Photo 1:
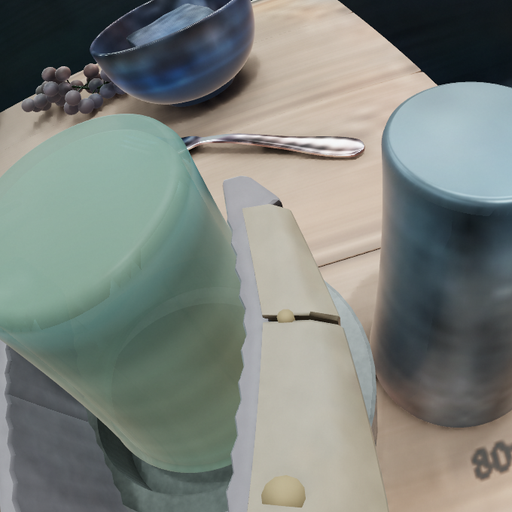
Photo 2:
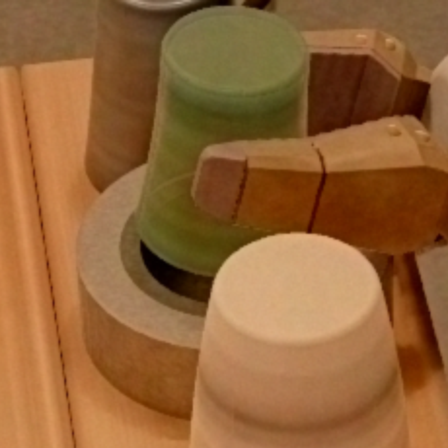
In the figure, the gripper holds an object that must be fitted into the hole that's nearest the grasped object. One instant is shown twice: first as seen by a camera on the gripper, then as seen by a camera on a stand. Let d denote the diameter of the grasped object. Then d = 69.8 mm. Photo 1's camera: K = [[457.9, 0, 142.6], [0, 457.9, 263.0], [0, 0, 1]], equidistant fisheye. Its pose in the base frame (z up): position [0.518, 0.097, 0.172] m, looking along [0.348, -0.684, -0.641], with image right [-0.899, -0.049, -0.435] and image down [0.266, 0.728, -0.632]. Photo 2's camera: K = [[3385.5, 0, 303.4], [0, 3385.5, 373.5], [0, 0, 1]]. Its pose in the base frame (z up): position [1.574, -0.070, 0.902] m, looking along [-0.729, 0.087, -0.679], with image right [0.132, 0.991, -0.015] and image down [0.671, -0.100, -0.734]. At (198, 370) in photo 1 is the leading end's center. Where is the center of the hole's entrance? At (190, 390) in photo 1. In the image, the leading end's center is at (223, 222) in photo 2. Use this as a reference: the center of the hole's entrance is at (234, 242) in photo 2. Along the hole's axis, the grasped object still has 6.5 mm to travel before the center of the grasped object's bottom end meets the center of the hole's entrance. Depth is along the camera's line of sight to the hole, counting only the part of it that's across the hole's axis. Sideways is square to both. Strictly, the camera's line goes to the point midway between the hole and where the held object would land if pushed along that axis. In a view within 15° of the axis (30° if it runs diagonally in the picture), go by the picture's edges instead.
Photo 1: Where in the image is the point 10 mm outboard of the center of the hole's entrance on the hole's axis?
(179, 377)

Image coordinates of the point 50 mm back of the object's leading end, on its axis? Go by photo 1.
(131, 292)

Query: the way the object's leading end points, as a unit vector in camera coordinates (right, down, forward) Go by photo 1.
[0.43, 0.57, 0.70]

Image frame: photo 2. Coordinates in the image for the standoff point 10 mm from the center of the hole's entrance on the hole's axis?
(233, 223)

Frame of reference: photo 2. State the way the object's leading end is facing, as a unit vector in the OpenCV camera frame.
[-0.07, 0.75, 0.66]

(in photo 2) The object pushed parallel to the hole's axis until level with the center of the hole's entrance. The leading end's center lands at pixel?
(224, 234)

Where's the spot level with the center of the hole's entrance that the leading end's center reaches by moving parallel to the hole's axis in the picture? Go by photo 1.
(204, 379)

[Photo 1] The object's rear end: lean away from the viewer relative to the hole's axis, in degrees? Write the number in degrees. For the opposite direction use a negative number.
-5

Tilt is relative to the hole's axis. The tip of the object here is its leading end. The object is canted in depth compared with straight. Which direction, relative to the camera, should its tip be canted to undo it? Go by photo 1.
Toward the camera

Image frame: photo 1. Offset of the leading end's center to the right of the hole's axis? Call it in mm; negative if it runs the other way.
6

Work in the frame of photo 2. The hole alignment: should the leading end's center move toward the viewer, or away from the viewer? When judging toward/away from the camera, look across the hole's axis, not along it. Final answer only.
toward

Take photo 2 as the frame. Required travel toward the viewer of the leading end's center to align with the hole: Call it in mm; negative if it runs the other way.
5
